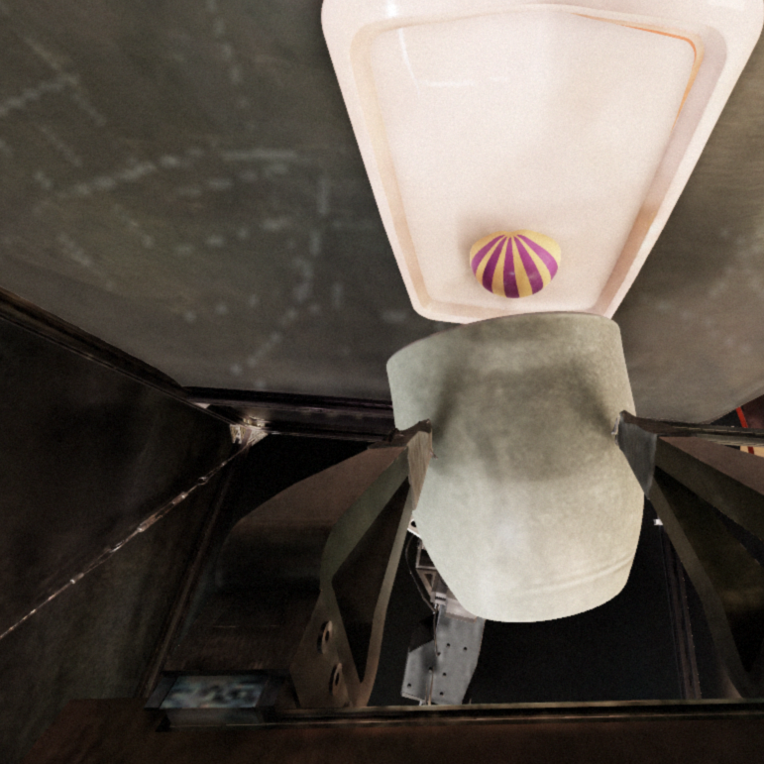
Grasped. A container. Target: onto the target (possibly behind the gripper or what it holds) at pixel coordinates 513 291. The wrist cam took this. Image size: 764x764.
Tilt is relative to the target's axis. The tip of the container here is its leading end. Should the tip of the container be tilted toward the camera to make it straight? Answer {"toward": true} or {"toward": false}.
{"toward": false}
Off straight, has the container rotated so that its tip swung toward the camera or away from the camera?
Toward the camera
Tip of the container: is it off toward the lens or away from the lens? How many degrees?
Toward the lens, 11.6°
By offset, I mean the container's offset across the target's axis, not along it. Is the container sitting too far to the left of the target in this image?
Yes
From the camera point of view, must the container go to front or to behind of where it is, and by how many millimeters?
To front, 3 mm
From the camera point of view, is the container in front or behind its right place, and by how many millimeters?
Behind, 3 mm
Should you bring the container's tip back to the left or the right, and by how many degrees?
The right, 12.6°
